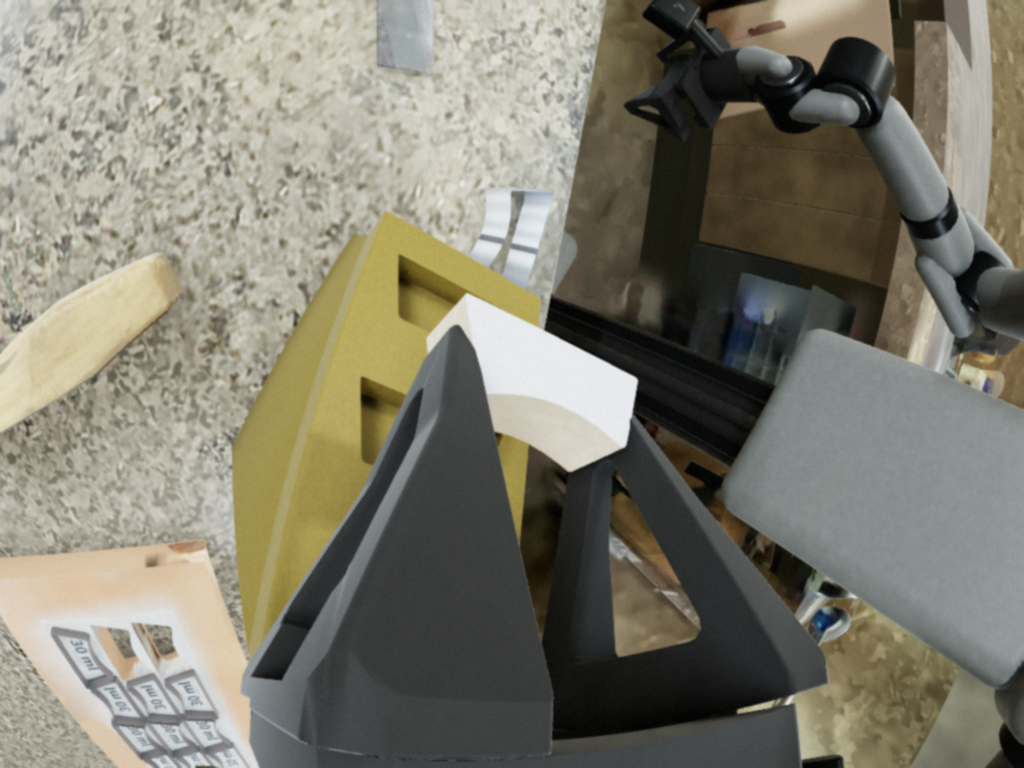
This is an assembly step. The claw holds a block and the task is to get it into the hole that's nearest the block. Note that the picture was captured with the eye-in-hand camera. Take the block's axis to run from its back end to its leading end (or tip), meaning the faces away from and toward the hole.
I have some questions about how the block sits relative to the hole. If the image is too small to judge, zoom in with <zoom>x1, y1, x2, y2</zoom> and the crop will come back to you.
<zoom>220, 270, 620, 670</zoom>
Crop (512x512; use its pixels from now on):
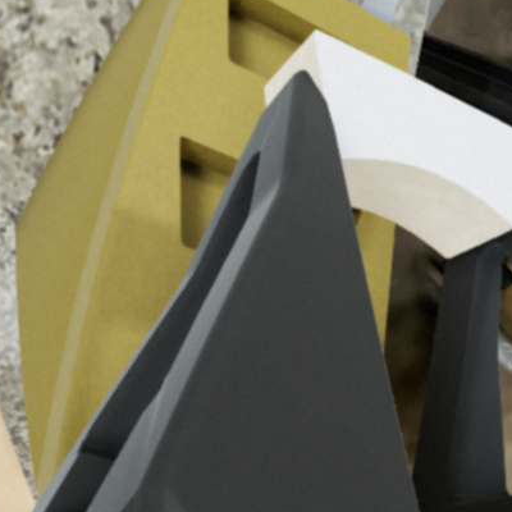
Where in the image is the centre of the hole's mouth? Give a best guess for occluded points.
(268, 222)
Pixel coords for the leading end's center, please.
(374, 181)
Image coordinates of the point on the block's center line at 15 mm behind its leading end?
(425, 147)
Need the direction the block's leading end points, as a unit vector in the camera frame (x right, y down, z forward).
[-0.56, 0.42, 0.71]
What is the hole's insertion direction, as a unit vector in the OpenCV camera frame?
[-0.61, 0.34, 0.71]
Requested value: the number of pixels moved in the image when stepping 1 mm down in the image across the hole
4.2
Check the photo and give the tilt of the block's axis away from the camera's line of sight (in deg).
43°
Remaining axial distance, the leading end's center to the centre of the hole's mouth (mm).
43.0 mm
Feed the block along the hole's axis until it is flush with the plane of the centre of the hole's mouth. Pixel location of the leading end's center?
(262, 236)
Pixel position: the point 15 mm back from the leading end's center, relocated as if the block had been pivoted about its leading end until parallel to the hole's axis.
(429, 154)
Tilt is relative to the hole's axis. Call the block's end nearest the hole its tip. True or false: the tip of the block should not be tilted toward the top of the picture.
False
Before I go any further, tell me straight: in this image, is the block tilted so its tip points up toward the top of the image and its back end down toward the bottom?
No
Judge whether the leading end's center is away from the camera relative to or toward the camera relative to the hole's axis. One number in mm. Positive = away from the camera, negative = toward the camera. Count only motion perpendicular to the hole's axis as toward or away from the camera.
-3.3
